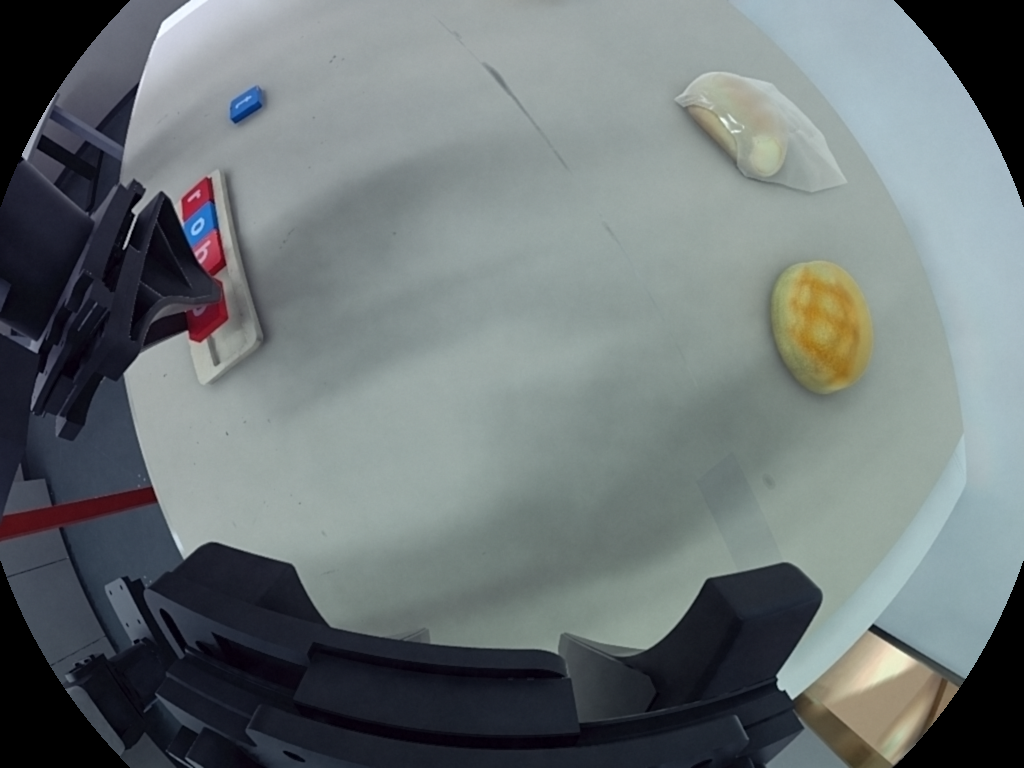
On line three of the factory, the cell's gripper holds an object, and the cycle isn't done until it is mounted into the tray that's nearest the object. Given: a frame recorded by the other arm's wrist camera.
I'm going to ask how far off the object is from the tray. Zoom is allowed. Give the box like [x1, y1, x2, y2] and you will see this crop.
[120, 230, 320, 430]
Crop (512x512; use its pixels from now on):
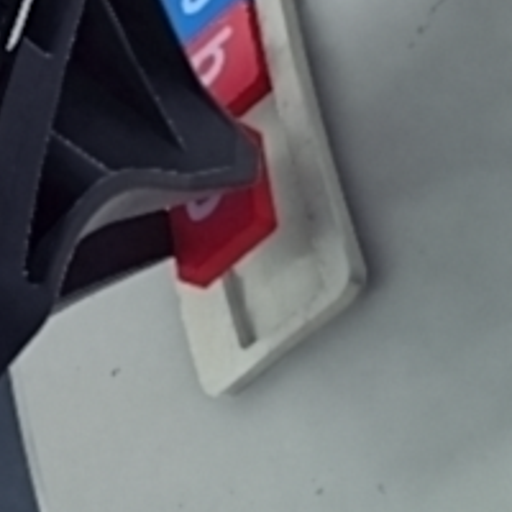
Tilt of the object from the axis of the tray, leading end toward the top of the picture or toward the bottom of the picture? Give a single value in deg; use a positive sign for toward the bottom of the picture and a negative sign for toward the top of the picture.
2.7
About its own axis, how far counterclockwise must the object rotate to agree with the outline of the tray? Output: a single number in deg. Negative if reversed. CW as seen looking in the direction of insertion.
1.2
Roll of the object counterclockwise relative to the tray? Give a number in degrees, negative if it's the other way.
-1.2
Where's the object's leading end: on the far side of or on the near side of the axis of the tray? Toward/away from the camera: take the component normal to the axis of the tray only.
Near side
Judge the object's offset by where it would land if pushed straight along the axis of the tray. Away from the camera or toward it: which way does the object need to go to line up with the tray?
away
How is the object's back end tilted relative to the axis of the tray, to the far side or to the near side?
Far side
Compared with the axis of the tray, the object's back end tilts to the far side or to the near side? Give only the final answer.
Far side
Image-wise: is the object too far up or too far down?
Too far down
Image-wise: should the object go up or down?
Up
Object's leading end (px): (230,209)
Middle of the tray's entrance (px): (251,208)
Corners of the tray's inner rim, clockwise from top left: (191,142), (270,73), (326,285), (241,353)
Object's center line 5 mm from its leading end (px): (218,204)
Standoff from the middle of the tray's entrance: 12.1 mm
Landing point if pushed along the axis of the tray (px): (259,219)
